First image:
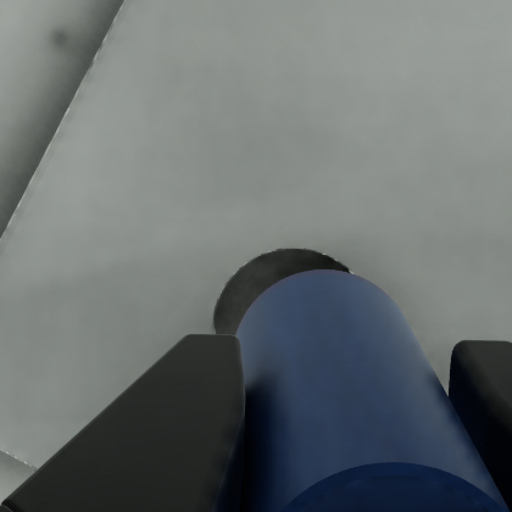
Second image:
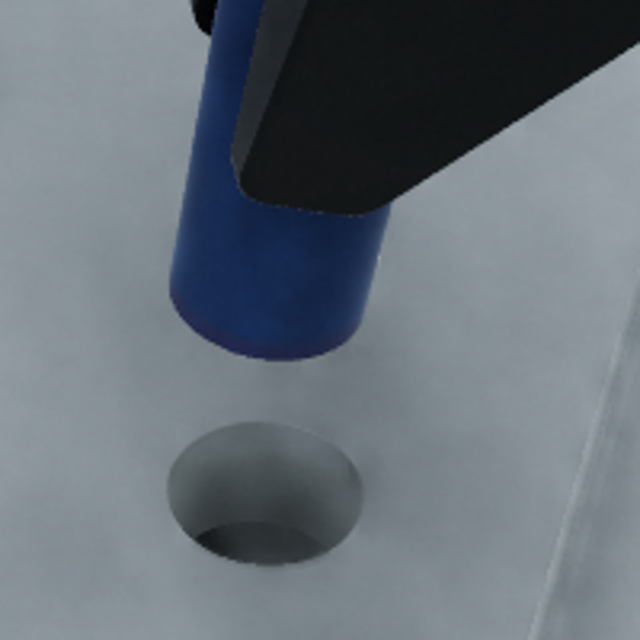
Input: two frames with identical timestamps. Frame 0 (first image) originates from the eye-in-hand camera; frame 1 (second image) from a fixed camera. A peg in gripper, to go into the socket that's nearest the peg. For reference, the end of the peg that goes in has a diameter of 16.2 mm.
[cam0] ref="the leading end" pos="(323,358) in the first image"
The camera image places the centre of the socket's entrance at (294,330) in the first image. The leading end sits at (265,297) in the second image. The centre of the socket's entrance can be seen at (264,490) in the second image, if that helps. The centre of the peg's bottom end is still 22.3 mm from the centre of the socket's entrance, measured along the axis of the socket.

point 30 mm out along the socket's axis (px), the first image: (313,383)
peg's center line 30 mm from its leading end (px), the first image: (362,479)
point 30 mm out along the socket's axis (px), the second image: (284,238)
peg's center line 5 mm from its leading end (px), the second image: (275,251)
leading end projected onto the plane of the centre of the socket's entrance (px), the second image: (252,479)
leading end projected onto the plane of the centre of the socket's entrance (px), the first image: (307,322)
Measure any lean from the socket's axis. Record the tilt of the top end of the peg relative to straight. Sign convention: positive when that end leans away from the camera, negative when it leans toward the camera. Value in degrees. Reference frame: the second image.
2°
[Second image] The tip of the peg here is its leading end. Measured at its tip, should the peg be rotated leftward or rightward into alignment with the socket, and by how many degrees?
Rightward, 6°
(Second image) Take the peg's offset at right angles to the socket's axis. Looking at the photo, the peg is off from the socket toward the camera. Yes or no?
No
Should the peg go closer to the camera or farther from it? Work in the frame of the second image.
Closer
